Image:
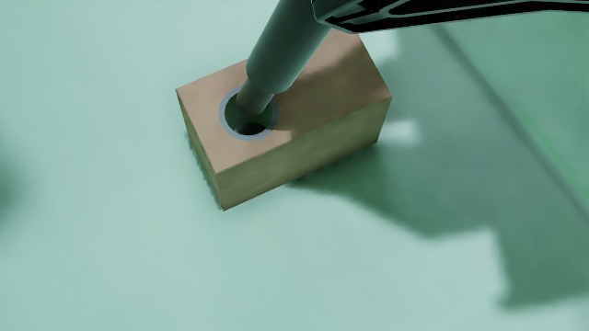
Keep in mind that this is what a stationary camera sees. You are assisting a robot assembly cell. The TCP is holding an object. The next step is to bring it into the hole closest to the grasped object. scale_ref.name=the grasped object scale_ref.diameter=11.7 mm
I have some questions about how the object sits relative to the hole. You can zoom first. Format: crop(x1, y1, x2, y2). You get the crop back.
crop(170, 10, 320, 160)
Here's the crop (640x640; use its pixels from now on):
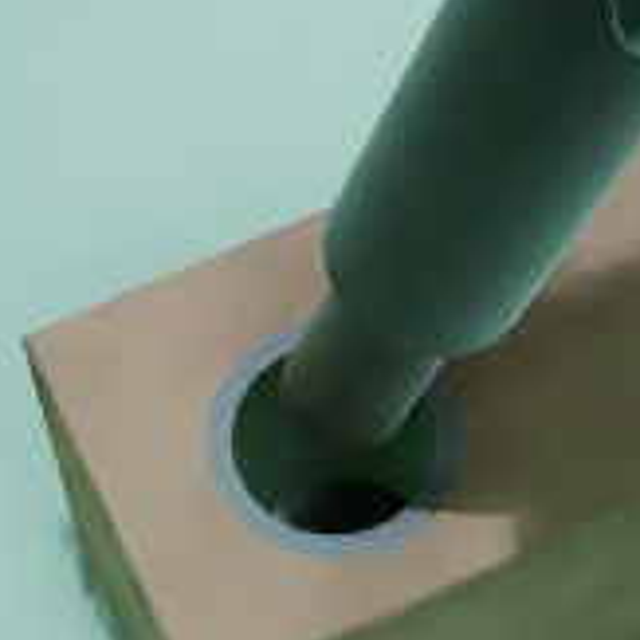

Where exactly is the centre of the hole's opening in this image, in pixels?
(334, 438)

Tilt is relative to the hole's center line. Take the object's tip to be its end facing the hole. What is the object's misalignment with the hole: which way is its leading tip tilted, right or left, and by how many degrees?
Left, 13 degrees

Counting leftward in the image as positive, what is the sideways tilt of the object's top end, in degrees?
-13°

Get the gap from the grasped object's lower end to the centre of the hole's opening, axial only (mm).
3 mm

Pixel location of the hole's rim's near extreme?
(341, 535)

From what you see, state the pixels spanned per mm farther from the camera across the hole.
15.3

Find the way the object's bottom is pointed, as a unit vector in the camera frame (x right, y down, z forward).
[-0.25, 0.25, 0.93]

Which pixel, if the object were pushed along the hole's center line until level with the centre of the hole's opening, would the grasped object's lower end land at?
(342, 415)

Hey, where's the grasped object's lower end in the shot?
(341, 394)

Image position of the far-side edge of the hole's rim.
(327, 342)

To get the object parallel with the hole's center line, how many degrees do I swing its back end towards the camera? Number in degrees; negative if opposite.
-4

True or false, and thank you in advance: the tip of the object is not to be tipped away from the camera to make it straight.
True

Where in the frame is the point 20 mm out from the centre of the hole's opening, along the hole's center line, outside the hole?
(324, 306)

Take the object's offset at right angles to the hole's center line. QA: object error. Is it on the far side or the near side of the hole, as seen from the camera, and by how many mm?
Far side, 1 mm

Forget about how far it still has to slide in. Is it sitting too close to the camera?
No

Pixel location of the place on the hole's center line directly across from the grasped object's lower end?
(333, 418)

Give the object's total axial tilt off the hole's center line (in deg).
14 degrees
